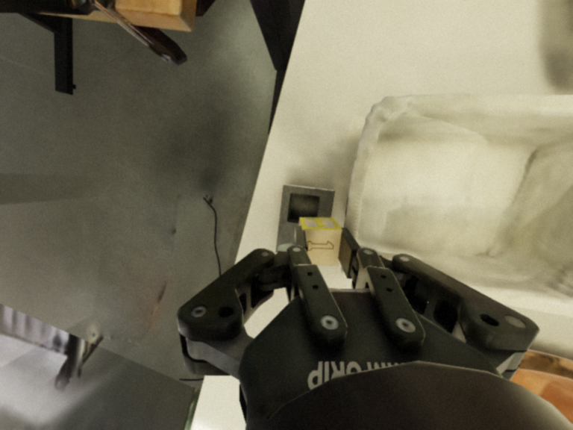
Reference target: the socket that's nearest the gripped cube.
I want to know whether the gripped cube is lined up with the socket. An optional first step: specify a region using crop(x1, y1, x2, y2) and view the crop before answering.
crop(260, 190, 390, 320)
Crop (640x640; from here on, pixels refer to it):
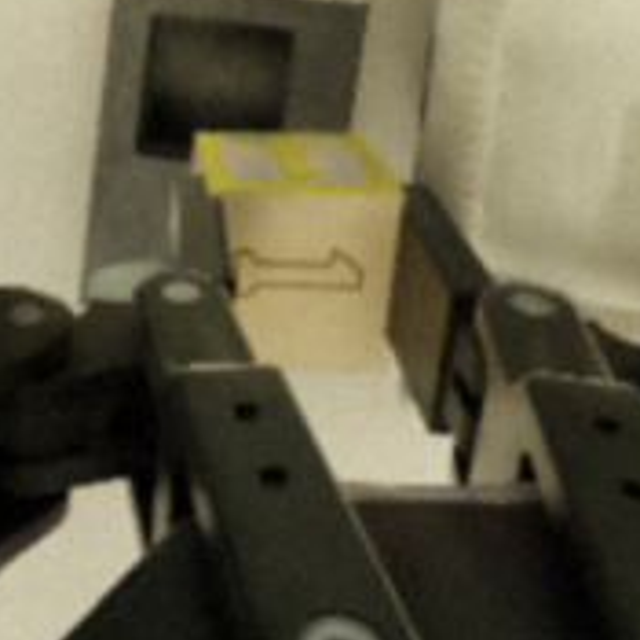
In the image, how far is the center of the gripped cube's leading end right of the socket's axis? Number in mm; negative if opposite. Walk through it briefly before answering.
Leading end at [273, 212], socket at [212, 93]
Gap along the axis ≈ 37.2 mm
Pushed straight in, it lands at [278, 171]
Its miss has a component of 66.6 px right
Scale that way ≈ 4.66 px/mm
Offset = 66.6 / 4.66 = 14.3 mm
Answer: 14.3
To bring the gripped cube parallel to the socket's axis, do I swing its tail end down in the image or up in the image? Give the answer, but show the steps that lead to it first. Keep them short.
Leading end at [273, 212]
30 mm back along its center line: [298, 284]
If it were straight, that would be at [268, 257]
The difference has a component of 26.9 px down in the image
At about 6.3 px/mm, that's 26.9 / 6.3 = 4.3 mm
Its tail end leans asin(4.3 / 30) = 8° that way, so its leading end points up in the image
Answer: up
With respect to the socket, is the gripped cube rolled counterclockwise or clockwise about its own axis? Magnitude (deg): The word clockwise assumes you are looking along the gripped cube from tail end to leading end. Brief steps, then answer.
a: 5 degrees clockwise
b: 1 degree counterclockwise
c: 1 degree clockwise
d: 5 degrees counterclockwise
Across its leading end, its midline runs from [190, 210] to [356, 213]
Matched to the socket, that would run from [190, 203] to [355, 220]
So it's rolled about 5° counterclockwise
Answer: d
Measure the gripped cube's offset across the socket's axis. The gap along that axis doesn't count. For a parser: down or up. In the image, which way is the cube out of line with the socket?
down
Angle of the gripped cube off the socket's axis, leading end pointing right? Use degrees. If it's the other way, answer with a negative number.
-9
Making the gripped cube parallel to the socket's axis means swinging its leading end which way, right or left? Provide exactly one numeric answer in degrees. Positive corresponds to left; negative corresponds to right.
-9
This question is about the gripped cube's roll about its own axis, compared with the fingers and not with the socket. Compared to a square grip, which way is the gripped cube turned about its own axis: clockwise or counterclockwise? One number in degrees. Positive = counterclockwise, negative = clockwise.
1
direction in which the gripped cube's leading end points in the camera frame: [0.00, -0.29, 0.96]
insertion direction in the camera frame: [0.16, -0.15, 0.98]
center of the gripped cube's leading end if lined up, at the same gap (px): [195, 119]
